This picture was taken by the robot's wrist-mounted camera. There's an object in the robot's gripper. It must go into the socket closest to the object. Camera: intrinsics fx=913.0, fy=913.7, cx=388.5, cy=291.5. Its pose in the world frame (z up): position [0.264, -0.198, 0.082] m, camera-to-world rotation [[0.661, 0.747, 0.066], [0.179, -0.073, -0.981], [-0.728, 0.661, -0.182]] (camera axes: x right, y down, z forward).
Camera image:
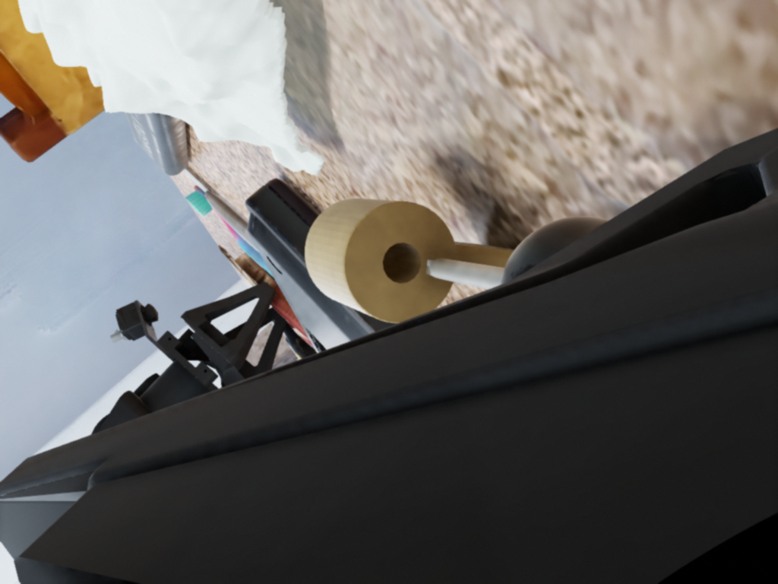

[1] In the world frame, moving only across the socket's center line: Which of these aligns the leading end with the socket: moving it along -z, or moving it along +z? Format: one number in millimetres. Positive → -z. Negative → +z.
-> -4.5
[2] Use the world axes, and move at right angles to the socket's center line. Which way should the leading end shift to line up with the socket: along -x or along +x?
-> -x
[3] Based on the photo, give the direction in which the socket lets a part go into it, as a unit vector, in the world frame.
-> [-0.25, -0.97, 0.00]
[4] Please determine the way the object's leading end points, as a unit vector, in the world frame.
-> [-0.15, -0.99, -0.05]
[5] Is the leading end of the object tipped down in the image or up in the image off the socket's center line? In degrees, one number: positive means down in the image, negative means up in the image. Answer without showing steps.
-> +0.8
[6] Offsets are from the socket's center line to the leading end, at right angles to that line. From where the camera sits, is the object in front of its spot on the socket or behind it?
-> behind
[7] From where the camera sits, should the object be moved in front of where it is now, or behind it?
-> in front
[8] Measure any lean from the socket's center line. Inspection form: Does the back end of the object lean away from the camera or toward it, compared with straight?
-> The back end leans 6.4° toward the camera.
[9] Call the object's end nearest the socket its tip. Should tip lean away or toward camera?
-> toward
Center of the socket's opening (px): [402, 262]
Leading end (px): [428, 266]
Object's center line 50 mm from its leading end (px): [498, 278]
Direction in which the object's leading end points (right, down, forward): [-0.24, -0.08, 0.97]
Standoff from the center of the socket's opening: 1.9 mm
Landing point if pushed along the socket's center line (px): [425, 265]
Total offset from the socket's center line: 6.6 mm
